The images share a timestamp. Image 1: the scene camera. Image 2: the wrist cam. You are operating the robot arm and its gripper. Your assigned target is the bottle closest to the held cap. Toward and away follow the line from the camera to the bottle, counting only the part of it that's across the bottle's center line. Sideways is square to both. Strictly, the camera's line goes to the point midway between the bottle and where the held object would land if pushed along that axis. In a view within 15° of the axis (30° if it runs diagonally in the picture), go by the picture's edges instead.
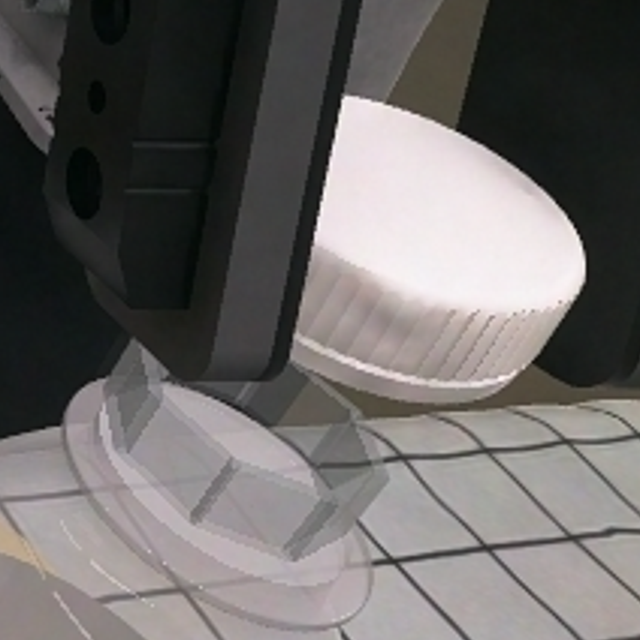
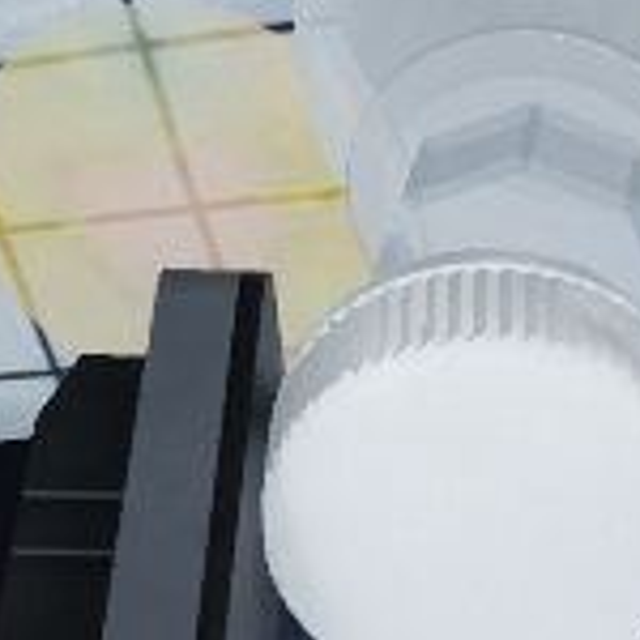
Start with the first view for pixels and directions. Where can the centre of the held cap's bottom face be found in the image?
[339, 280]
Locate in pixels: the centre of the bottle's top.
[257, 402]
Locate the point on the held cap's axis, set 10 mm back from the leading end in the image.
[386, 200]
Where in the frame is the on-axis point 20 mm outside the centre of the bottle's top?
[364, 251]
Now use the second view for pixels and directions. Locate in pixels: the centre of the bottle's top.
[527, 299]
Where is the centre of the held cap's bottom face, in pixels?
[491, 434]
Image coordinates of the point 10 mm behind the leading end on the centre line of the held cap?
[490, 522]
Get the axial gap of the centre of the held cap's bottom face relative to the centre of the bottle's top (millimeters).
15.9 mm
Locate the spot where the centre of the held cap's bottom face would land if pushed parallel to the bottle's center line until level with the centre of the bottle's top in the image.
[523, 306]
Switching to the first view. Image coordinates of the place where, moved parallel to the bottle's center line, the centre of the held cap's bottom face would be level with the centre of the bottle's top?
[256, 398]
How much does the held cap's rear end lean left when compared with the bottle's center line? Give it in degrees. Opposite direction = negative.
3
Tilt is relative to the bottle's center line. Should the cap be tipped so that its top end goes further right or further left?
right
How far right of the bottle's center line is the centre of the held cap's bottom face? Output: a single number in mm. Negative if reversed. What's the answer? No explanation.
-0.3
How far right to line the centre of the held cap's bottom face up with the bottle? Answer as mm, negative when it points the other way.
0.3
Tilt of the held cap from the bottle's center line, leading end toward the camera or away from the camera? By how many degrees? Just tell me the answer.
away, 9°
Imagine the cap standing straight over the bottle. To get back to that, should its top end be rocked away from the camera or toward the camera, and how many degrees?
Away from the camera, 9 degrees.
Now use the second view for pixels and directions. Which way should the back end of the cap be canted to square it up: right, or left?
It should be canted left.
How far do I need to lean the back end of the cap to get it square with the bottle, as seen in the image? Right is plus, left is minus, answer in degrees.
-8°
